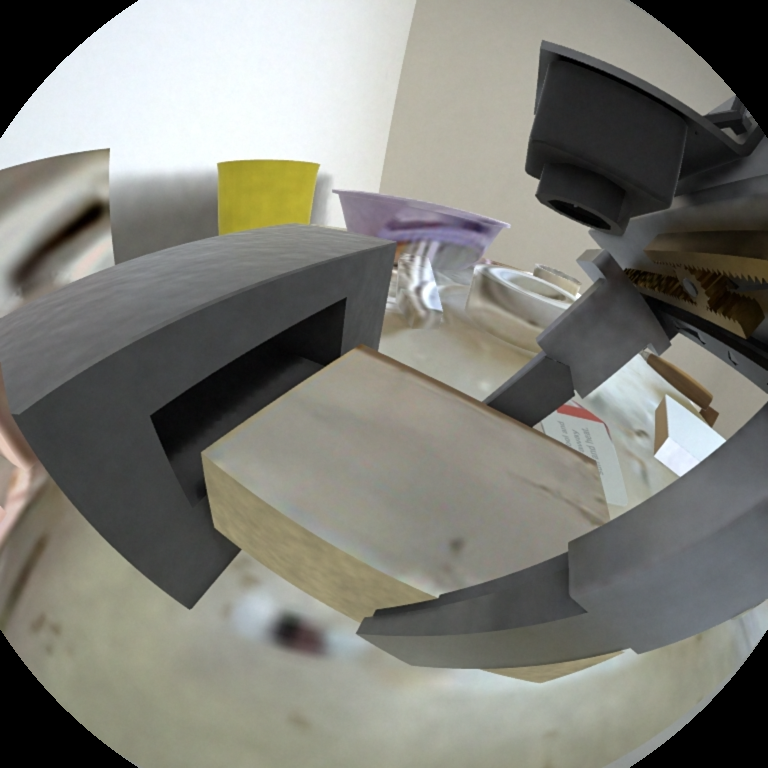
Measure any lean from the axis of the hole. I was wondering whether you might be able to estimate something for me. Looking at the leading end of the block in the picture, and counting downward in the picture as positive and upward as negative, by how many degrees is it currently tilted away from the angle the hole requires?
-4.2°
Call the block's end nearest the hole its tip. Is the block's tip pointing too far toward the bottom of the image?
No
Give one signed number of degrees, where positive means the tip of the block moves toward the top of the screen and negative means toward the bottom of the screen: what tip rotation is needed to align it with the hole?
-4.2
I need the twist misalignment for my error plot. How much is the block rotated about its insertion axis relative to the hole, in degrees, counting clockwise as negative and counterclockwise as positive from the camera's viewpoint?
-6.5°
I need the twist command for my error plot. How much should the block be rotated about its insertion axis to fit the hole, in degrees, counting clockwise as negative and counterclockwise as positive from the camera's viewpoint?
6.5°
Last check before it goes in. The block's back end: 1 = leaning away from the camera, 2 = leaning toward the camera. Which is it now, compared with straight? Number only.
1
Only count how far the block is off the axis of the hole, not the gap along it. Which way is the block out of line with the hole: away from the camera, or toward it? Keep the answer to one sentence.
It is out of line away from the camera.
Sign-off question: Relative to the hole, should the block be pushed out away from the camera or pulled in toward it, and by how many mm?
In toward the camera, 10 mm
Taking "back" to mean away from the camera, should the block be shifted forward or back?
forward
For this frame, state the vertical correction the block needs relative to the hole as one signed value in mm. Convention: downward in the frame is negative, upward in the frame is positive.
+6 mm
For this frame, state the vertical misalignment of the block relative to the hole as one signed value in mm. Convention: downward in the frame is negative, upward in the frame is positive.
-6 mm
